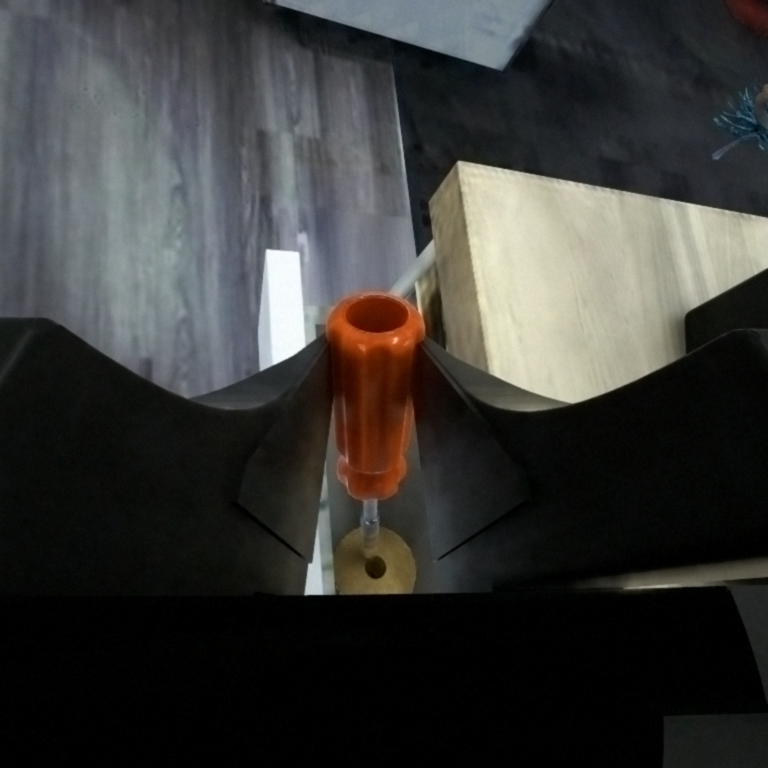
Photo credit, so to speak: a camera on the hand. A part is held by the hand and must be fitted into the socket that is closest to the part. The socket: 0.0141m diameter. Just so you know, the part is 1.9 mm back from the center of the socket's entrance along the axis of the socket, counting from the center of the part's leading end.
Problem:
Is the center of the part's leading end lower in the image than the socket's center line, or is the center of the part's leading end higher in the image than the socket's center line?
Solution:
higher
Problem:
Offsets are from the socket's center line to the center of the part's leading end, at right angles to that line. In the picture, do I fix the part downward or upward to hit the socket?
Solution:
Fix it downward in the picture.
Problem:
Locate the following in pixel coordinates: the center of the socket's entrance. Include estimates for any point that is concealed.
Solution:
(375, 567)
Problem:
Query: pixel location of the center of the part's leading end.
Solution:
(368, 558)
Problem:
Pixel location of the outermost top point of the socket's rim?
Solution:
(375, 555)
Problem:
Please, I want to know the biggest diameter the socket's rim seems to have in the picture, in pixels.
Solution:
24
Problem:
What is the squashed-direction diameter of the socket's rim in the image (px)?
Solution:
21
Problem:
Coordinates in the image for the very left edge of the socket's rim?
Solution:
(364, 566)
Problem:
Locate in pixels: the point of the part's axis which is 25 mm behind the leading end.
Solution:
(369, 542)
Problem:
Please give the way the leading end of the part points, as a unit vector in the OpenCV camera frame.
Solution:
[-0.04, 0.70, 0.72]
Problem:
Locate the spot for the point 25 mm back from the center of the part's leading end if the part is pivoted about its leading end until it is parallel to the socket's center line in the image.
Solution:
(378, 542)
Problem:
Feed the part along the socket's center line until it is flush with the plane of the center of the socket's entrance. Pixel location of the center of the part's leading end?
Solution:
(368, 559)
